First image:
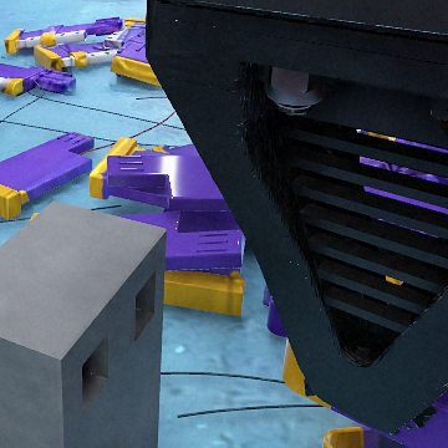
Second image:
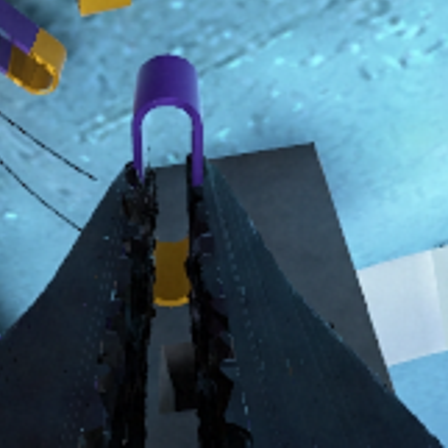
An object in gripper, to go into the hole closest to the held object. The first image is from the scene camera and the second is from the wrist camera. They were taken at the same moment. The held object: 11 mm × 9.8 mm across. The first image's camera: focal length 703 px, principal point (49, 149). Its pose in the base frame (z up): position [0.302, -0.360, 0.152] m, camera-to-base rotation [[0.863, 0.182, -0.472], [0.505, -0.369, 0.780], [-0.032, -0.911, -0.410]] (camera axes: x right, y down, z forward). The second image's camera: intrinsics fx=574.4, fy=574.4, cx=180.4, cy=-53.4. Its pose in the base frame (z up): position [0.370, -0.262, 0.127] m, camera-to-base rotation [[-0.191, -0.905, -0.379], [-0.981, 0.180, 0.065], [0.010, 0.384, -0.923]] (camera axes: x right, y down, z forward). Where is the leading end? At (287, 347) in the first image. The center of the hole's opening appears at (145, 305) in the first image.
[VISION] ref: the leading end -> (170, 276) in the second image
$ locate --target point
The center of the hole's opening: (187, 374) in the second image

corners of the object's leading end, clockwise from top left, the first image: (298, 315), (291, 359), (276, 378), (282, 333)
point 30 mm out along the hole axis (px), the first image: (284, 348)
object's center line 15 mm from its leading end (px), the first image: (366, 382)
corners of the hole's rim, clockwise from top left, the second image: (160, 346), (213, 338), (217, 406), (158, 414)
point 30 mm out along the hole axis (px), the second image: (155, 266)
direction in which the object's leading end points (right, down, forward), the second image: [0.01, 0.93, 0.37]
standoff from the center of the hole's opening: 31.0 mm
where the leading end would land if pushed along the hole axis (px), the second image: (203, 389)
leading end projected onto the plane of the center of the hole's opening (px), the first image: (140, 301)
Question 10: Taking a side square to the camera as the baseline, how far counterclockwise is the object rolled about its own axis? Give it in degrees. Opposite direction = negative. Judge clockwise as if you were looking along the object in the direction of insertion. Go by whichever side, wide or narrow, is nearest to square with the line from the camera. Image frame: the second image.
-1.1
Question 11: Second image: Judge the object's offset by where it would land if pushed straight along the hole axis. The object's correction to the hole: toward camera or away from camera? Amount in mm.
Away from camera, 3.7 mm.
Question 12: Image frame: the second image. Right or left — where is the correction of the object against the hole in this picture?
Left
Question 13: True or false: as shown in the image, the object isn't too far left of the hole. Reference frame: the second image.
True
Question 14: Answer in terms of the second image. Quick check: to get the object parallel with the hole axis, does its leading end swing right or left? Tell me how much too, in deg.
10.4° right
